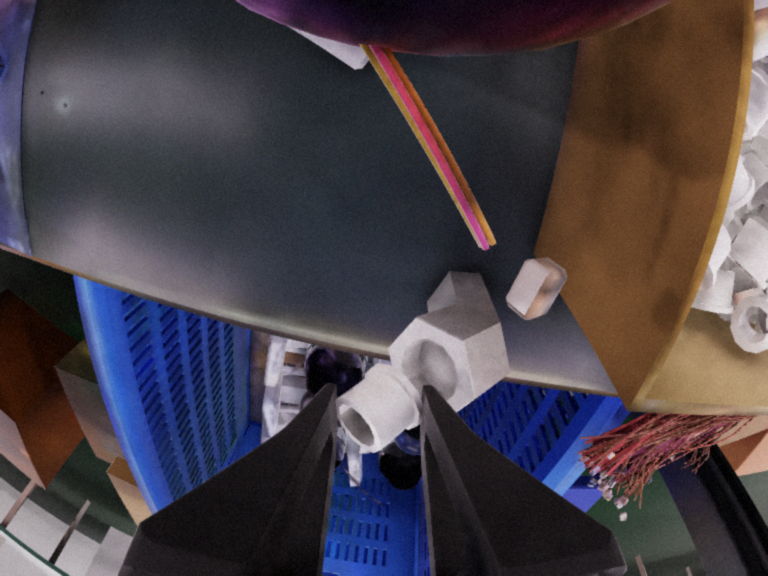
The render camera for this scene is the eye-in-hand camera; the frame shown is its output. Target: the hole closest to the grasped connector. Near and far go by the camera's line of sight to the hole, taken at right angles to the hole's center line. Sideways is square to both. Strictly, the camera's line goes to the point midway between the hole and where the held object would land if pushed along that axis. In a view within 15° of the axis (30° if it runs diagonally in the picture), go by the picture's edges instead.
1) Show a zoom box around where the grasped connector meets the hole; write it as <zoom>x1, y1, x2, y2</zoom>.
<zoom>300, 290, 490, 480</zoom>
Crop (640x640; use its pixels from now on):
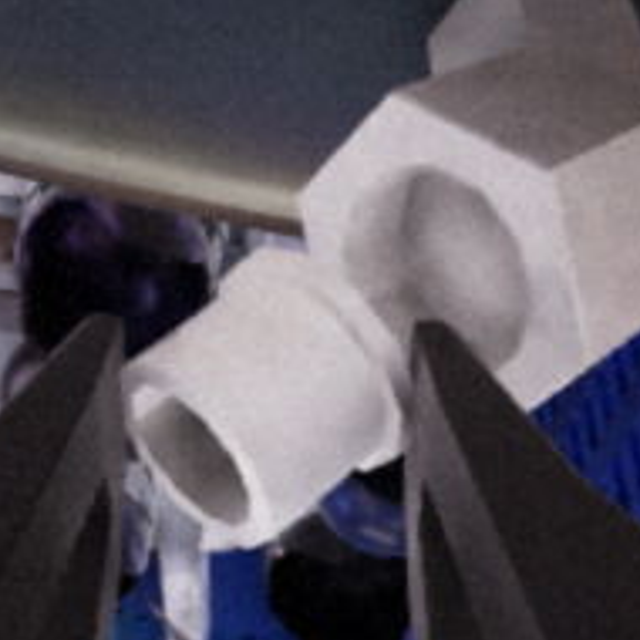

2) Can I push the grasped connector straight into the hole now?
No. Swing the grasped connector's rear end 10° toward the top of the picture and 11° nearer to the camera, pivoting on its leading end. Move the grasped connector 0.20 cm toward the top of the picture. Then guide it straight in.
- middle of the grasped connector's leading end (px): (323, 354)
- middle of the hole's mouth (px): (431, 276)
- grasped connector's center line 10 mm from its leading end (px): (248, 413)
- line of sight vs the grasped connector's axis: 60°
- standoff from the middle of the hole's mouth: 1.83 cm
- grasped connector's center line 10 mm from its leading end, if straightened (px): (248, 391)
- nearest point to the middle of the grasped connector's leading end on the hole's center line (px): (314, 335)
